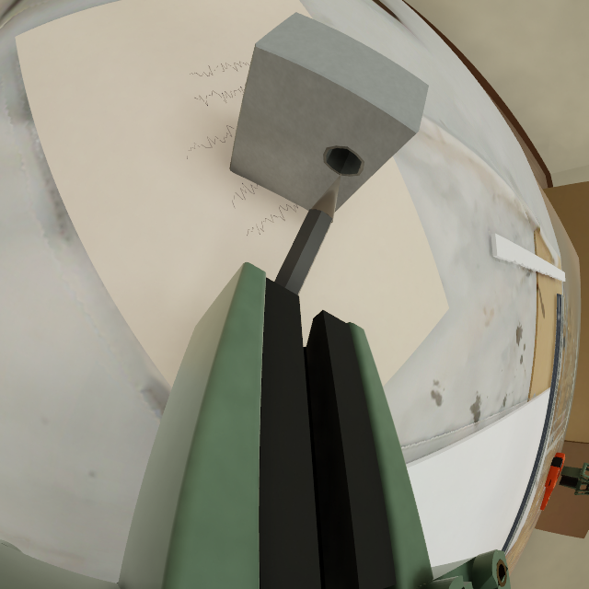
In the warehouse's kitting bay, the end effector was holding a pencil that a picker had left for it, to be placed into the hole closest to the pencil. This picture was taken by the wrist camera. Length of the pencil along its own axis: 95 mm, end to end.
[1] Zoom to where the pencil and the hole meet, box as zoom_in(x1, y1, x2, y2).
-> zoom_in(230, 110, 400, 280)
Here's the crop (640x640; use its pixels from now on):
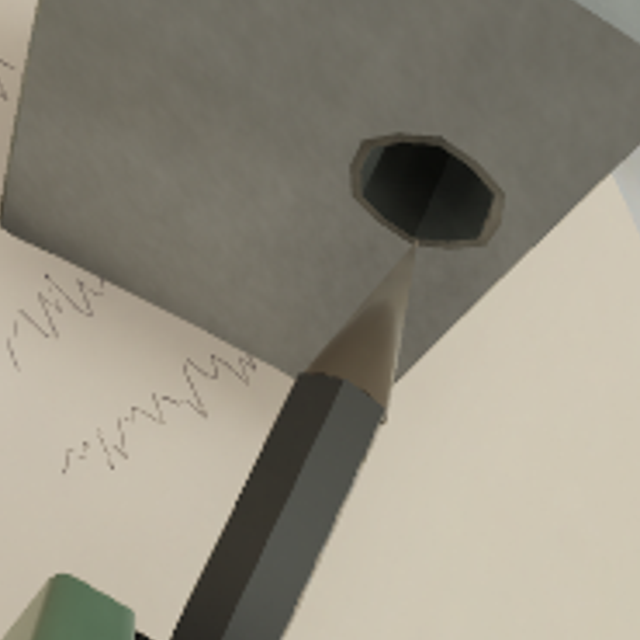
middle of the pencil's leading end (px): [418, 238]
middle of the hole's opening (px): [425, 193]
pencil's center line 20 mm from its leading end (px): [311, 463]
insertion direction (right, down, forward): [0.38, -0.89, 0.25]
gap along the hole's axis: 3.0 mm
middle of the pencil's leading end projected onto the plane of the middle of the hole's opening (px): [430, 211]
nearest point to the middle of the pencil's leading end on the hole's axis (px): [413, 221]
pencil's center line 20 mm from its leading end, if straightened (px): [321, 457]
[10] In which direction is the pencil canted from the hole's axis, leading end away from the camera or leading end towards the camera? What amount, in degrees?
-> 4.4° towards
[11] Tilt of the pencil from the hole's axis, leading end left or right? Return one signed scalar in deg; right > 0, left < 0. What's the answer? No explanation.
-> 1.3
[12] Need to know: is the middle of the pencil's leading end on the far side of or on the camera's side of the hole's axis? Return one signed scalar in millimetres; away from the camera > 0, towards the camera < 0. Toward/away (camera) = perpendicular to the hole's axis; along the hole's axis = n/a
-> 1.6
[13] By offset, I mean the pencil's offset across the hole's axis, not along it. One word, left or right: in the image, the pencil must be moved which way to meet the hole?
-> left
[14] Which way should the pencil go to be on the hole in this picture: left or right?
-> left
